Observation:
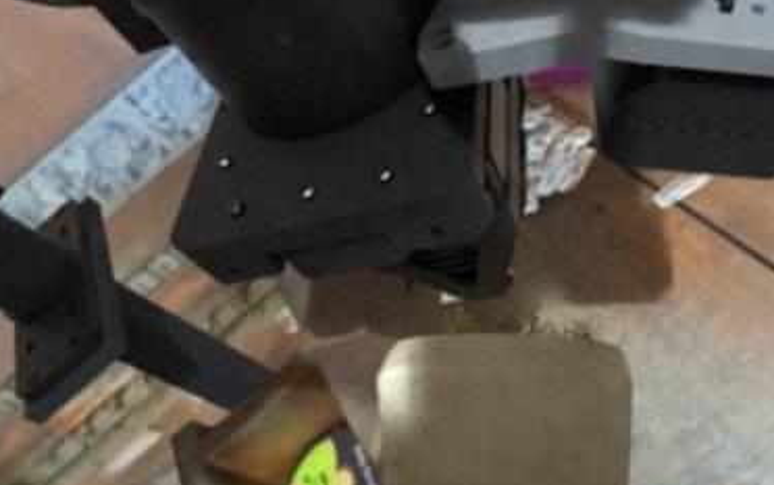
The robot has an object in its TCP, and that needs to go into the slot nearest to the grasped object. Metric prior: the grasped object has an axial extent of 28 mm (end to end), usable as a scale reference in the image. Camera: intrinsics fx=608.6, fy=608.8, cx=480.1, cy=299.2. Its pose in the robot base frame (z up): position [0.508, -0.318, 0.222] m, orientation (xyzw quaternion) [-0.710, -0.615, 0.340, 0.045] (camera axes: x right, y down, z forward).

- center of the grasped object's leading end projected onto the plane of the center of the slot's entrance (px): [412, 301]
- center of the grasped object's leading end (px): [441, 293]
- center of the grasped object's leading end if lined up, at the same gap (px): [437, 270]

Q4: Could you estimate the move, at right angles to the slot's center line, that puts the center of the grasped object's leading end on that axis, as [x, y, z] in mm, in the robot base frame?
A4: [-7.7, 0.0, 3.8]

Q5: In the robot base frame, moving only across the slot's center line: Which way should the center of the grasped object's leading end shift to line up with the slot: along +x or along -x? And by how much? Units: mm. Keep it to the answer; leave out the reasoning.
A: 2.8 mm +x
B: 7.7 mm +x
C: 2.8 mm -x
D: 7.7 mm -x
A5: D

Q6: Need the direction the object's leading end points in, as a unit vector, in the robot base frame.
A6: [-0.01, -1.00, 0.00]
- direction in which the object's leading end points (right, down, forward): [-0.90, 0.23, 0.36]
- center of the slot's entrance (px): [408, 279]

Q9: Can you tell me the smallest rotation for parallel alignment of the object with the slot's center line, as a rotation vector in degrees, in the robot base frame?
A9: [0, 0, 0]
